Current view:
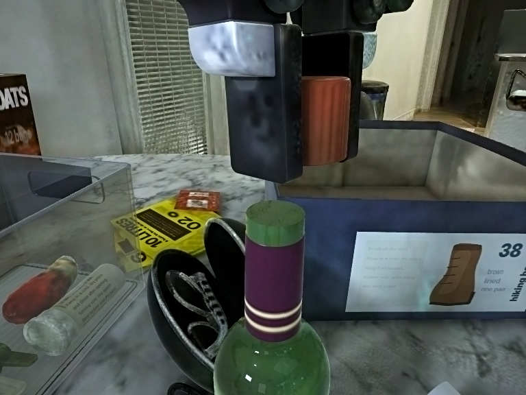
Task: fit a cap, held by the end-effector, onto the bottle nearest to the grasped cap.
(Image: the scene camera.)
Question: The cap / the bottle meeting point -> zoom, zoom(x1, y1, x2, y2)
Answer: zoom(200, 60, 470, 330)
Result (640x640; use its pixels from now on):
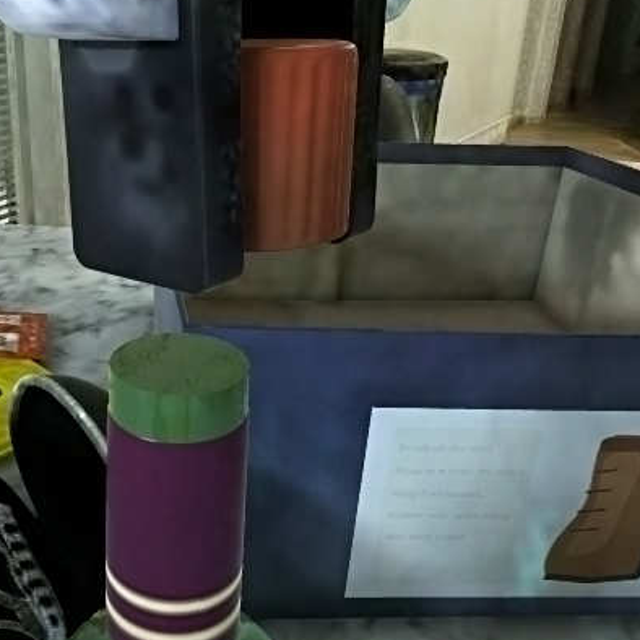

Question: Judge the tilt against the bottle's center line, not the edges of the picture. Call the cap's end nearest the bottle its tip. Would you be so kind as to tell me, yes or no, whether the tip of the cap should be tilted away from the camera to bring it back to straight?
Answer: Yes

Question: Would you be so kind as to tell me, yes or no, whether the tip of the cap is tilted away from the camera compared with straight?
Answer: No

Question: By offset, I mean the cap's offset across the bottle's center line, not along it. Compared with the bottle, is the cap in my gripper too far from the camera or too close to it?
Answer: It's too close to the camera.

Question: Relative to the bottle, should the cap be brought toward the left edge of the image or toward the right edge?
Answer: It should be brought toward the left edge.

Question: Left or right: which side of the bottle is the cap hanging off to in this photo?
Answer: right

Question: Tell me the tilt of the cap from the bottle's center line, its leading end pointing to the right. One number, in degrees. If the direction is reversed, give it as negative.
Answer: 2

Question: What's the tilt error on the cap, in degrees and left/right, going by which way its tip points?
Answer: 2° right
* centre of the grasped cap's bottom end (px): [249, 227]
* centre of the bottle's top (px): [179, 361]
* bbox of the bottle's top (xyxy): [108, 332, 248, 394]
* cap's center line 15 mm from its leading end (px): [252, 103]
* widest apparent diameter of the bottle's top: 140 px
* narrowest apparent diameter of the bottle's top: 62 px
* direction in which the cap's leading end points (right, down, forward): [0.02, 0.94, 0.35]
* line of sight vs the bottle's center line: 64°
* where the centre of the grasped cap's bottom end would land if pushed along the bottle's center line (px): [240, 392]
